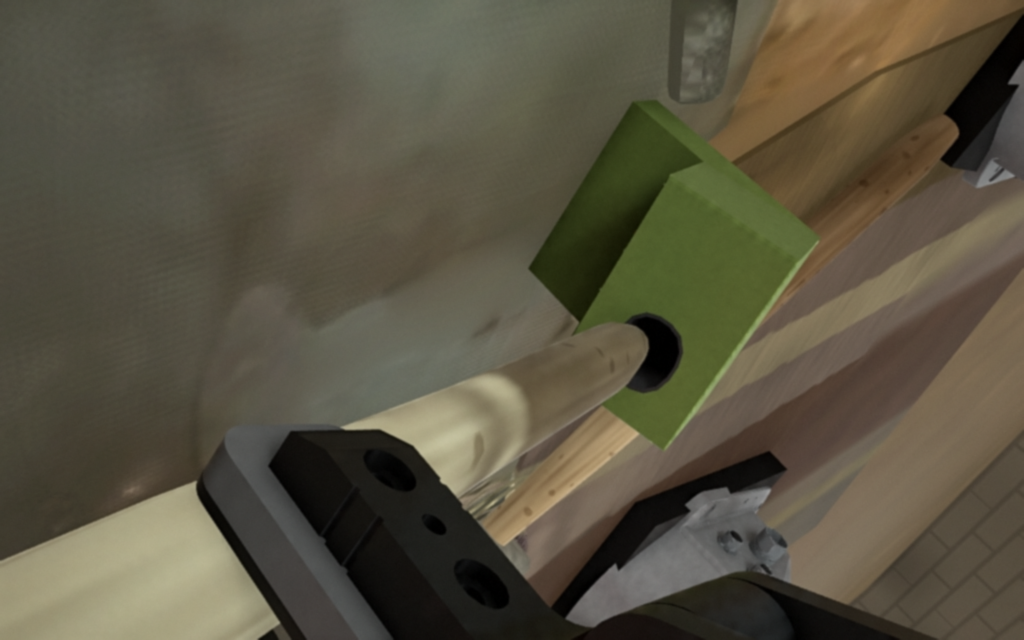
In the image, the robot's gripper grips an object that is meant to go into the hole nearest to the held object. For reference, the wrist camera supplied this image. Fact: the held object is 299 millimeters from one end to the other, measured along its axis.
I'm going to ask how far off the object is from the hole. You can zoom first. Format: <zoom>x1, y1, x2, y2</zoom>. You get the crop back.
<zoom>500, 250, 770, 520</zoom>
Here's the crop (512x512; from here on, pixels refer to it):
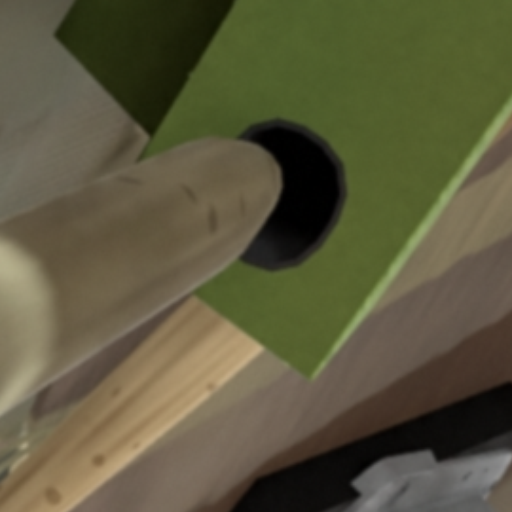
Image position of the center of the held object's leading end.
(236, 189)
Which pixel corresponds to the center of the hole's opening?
(274, 195)
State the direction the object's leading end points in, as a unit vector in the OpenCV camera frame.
[0.36, -0.11, 0.93]
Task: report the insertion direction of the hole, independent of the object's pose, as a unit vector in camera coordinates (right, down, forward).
[0.43, -0.24, 0.87]
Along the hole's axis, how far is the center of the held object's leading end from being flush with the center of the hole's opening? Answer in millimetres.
4 mm
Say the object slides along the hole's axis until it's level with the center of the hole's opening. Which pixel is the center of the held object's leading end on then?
(244, 182)
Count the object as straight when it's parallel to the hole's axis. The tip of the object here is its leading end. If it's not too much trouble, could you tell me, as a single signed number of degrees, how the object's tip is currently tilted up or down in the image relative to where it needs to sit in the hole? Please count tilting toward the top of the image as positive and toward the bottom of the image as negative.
-8°
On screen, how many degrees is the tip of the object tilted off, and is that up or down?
8°, down
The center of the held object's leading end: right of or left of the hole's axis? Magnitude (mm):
Left, 5 mm
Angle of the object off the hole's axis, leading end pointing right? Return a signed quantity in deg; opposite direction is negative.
-4
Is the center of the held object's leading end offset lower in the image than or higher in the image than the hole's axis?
Higher
